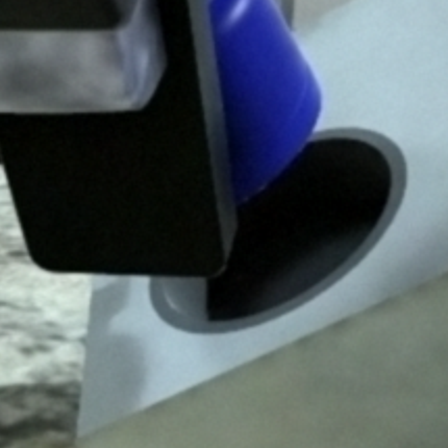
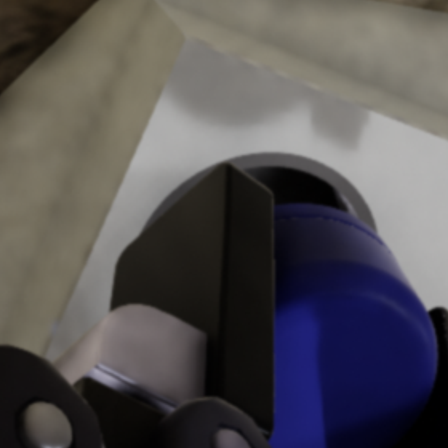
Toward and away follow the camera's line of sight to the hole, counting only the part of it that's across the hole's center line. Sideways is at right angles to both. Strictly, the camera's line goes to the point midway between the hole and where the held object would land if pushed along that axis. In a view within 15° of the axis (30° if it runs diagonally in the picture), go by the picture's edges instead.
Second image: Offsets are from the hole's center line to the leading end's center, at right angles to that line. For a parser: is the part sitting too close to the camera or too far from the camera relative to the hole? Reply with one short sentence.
It is too close to the camera.

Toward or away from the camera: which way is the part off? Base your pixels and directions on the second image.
Toward the camera

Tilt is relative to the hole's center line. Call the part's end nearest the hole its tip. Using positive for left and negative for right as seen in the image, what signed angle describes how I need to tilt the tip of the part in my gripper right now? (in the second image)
5°

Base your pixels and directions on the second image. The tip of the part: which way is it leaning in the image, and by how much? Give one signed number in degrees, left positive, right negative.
-5°
